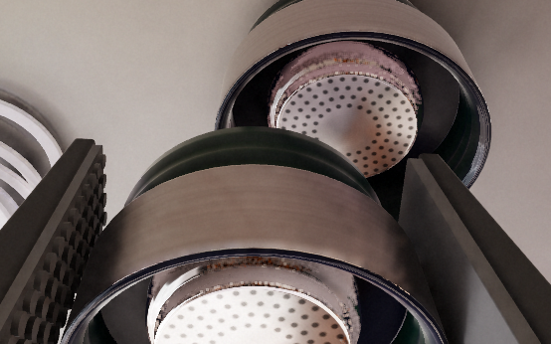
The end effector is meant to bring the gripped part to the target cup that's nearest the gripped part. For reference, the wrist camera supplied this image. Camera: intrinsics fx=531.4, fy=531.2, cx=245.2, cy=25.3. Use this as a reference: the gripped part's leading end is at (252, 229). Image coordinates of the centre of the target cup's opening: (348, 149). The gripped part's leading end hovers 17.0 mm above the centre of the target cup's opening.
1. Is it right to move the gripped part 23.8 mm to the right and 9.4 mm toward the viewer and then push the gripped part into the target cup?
No. Swing the gripped part's back end 4 deg to the left and 5 deg away from the viewer, pivoting on its leading end. Then make that move, and guide it straight in.
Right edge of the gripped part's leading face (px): (379, 224)
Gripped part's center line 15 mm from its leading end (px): (252, 284)
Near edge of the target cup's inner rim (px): (352, 37)
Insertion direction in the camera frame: [0.07, -0.50, 0.87]
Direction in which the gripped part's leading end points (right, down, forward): [0.01, -0.42, 0.91]
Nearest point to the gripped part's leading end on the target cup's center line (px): (356, 202)
